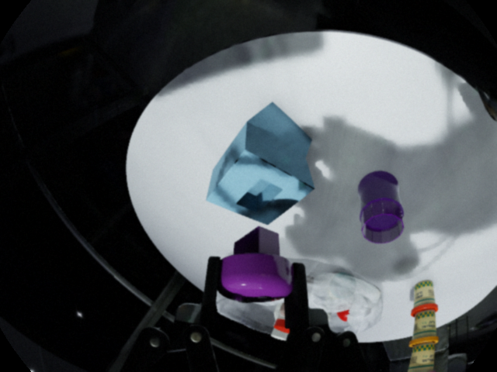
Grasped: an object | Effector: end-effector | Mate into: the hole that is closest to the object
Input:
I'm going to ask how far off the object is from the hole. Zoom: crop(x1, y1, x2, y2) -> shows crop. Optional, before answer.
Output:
crop(170, 160, 350, 340)
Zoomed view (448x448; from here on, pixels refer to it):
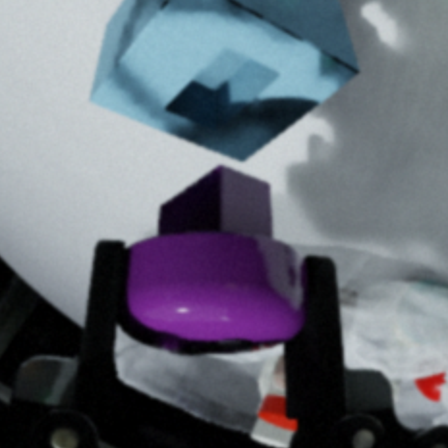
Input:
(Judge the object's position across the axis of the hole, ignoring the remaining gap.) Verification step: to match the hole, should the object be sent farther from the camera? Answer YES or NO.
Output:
NO
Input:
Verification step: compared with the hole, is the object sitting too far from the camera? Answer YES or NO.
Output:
YES
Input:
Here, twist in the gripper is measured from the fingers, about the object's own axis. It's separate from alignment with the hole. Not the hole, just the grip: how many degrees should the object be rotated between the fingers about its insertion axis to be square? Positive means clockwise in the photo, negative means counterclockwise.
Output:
-24°
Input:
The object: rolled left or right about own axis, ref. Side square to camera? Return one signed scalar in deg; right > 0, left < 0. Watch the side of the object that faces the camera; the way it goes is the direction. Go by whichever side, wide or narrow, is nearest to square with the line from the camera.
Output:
36
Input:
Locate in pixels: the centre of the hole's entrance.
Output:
(220, 92)
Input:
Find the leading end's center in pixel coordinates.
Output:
(212, 194)
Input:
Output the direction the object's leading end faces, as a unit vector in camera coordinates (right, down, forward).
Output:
[0.03, -0.72, 0.69]
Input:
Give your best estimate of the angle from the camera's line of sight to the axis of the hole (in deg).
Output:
49°
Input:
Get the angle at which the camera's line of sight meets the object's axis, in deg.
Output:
61°
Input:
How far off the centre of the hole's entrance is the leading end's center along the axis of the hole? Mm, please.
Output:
26 mm
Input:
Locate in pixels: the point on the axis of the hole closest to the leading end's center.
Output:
(221, 174)
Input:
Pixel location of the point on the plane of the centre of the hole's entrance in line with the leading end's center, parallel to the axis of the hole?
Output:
(212, 115)
